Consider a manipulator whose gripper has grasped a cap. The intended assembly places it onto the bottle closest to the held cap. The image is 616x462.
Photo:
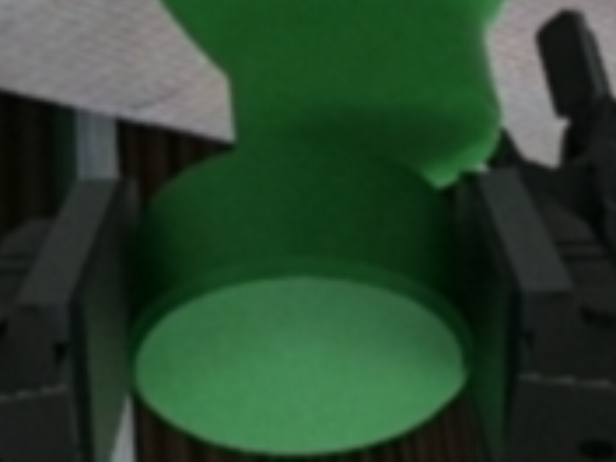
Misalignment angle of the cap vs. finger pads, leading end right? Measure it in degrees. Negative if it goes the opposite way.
0

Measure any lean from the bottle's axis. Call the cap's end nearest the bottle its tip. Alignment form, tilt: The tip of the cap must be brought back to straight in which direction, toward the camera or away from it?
The tip must be brought back 17° toward the camera.

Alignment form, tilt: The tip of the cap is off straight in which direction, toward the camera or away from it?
The tip is off straight by 17° away from the camera.
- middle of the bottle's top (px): (372, 156)
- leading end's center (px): (298, 249)
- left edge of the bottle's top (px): (240, 175)
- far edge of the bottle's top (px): (375, 205)
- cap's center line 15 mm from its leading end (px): (299, 354)
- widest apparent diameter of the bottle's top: 262 px
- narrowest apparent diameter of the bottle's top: 104 px
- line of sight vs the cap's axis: 53 degrees
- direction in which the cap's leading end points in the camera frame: [-0.03, -0.70, 0.72]
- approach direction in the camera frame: [-0.13, -0.87, 0.47]
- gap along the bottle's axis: 10.0 mm
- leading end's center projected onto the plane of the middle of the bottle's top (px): (289, 174)
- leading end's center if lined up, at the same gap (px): (383, 231)
